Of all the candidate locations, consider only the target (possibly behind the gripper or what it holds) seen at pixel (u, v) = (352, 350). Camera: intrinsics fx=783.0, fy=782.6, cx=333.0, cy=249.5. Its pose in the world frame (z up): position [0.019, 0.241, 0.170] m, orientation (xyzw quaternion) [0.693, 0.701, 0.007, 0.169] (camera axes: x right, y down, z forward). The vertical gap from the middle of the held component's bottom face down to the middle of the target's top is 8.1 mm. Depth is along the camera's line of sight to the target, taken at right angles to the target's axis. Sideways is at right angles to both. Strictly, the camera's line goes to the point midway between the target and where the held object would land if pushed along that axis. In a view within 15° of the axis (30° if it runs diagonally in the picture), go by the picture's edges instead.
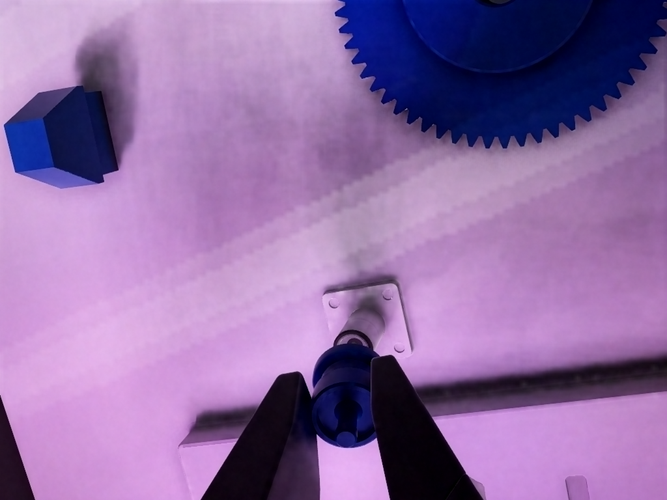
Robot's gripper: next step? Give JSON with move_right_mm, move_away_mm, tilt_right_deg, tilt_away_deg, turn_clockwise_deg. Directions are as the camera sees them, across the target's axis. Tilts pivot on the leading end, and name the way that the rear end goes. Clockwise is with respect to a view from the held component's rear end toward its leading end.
{"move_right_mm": -2.0, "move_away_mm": -1.1, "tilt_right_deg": -11, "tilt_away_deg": 0, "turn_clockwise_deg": 0}
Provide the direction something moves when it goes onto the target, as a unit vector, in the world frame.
[0.00, 0.00, -1.00]
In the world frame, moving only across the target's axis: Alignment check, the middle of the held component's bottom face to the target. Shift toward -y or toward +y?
-y
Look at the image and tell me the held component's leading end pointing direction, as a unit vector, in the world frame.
[-0.09, -0.17, -0.98]
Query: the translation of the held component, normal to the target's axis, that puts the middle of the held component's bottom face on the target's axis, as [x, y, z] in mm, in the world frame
[-1.9, -1.3, 0.0]
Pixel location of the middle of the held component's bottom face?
[350, 375]
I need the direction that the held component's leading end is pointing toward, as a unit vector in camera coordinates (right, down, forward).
[0.06, -0.34, 0.94]
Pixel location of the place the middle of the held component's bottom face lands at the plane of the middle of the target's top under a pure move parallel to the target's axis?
[359, 359]
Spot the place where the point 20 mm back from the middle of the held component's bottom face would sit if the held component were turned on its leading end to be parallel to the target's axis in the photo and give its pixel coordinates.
[326, 421]
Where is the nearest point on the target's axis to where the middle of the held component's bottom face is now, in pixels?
[344, 365]
